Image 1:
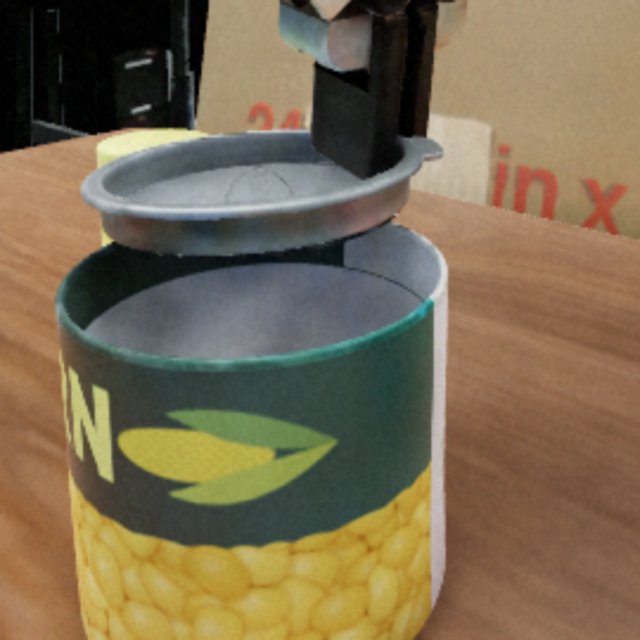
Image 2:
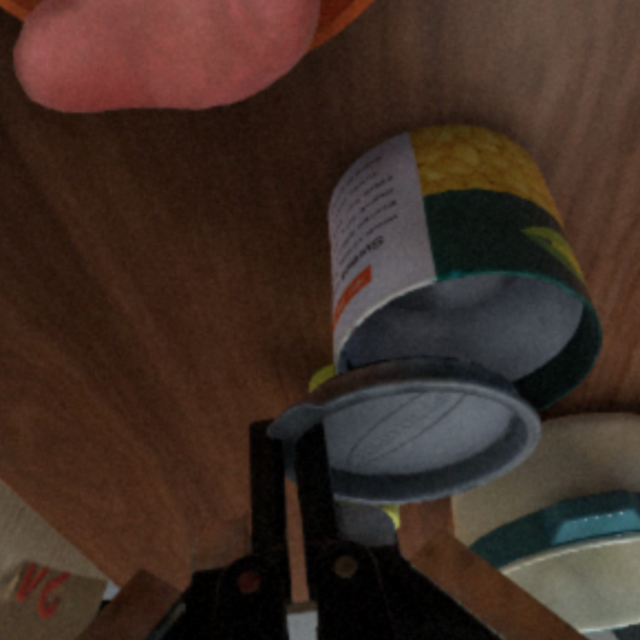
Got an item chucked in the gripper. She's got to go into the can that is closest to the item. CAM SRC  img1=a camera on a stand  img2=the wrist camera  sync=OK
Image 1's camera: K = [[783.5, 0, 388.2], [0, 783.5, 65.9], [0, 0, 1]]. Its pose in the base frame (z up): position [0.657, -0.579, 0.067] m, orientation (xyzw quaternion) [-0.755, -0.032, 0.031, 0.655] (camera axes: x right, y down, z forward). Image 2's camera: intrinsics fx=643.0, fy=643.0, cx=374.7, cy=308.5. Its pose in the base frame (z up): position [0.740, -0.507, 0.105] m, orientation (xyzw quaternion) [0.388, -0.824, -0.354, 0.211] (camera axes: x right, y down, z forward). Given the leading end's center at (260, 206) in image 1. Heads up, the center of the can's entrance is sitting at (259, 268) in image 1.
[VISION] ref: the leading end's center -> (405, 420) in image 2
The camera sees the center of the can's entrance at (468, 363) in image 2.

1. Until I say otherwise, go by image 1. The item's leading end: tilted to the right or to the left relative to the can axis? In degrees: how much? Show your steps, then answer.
Leading end at (260, 206)
10 mm back along its center line: (257, 157)
If it were straight, that would be at (258, 158)
The difference has a component of 1.3 px to the left
At about 5.06 px/mm, that's 1.3 / 5.06 = 0.3 mm
Its back end leans asin(0.3 / 10) = 2° that way, so its leading end points to the right
Final answer: right, 2°

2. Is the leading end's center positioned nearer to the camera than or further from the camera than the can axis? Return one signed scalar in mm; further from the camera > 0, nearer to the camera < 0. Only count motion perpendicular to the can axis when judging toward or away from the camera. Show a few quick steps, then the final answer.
Image 1: leading end at (260, 206), can at (259, 268)
Image 2: leading end at (405, 420), can at (468, 363)
Let g be the gap along the axis, d the offset away from image 1's camera, and s the offset to the right in image 1
s ≈ 0.4 mm
In image 1 it looks 12.1 mm out along the axis: 0.93 g + 0.38 d = 12.1
In image 2 it looks -19.1 mm across the axis (right is positive): -0.77 d - 0.64 s = -19.1
Solving: g = 3.0 mm, d = 24.5 mm
Final answer: 24.5

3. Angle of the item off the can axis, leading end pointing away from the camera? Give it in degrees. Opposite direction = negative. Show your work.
Leading end at (260, 206)
10 mm back along its center line: (257, 157)
If it were straight, that would be at (258, 158)
The difference has a component of 0.2 px further from the camera
At about 1.26 px/mm, that's 0.2 / 1.26 = 0.2 mm
Its back end leans asin(0.2 / 10) = 1° that way, so its leading end points nearer to the camera
Final answer: -1
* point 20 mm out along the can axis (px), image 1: (256, 155)
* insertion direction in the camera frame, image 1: [0.00, 0.99, 0.14]
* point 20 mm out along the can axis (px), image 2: (483, 436)
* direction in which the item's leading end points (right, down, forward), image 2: [-0.08, -0.76, 0.64]
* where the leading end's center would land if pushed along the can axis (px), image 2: (403, 410)
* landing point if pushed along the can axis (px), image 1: (260, 221)

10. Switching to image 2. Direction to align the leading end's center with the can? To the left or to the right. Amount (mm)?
right, 18.0 mm

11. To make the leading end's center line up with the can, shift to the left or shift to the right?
right

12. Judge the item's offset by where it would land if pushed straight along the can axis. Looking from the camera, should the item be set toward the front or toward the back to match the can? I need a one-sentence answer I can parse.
It should be set toward the front.

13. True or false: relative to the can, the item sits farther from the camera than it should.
True
